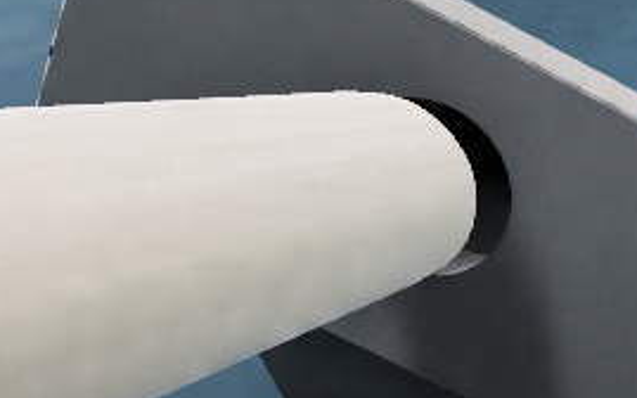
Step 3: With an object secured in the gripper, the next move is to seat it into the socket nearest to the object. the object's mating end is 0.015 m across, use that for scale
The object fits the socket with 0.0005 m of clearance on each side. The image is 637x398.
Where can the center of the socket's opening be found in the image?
[423, 188]
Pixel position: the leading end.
[399, 185]
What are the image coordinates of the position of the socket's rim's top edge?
[398, 97]
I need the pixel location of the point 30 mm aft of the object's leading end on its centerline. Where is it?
[41, 256]
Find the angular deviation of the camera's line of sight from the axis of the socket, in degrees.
29 degrees
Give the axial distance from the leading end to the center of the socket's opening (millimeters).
9 mm
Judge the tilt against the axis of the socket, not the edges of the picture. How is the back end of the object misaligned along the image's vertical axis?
Tilted down
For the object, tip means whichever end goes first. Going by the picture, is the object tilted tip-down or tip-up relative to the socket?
tip-up
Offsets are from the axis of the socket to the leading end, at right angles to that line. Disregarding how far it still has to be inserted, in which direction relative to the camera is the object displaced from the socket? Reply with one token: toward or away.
toward
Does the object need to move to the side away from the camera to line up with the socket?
Yes
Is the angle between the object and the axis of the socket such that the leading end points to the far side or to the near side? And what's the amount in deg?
Near side, 1 degree
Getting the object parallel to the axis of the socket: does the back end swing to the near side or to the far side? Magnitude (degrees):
Near side, 1 degree
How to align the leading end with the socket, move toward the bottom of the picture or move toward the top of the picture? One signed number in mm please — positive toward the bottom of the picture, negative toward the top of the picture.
1
